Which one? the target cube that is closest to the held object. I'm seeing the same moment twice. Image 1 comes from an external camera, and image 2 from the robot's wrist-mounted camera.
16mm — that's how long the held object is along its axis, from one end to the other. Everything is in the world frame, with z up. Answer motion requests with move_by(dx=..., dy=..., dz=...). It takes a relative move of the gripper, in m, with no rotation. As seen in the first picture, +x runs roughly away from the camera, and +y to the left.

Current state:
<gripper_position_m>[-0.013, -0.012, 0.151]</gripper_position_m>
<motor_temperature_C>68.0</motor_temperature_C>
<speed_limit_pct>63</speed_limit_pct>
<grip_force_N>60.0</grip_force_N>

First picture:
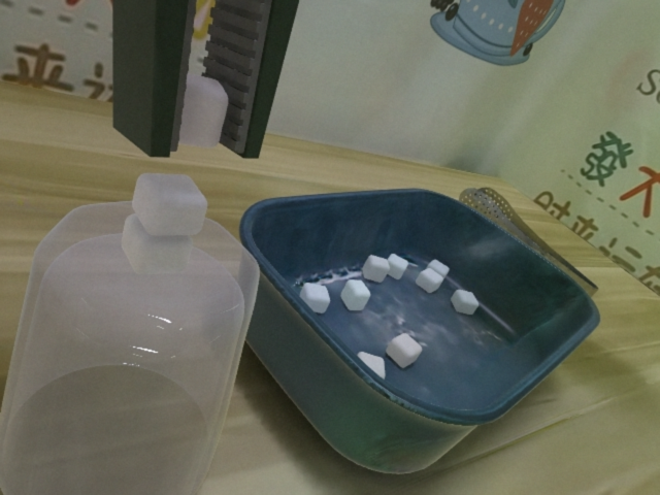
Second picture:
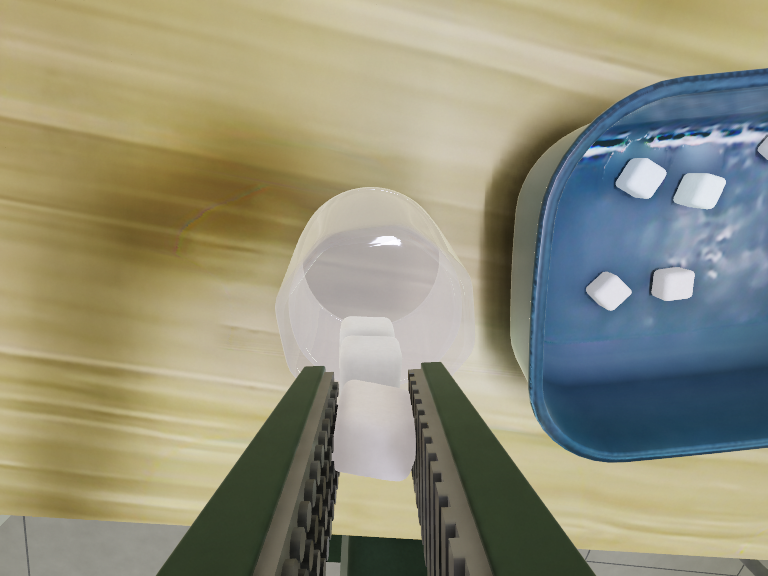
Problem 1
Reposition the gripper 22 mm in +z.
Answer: move_by(dx=0.000, dy=0.000, dz=0.022)
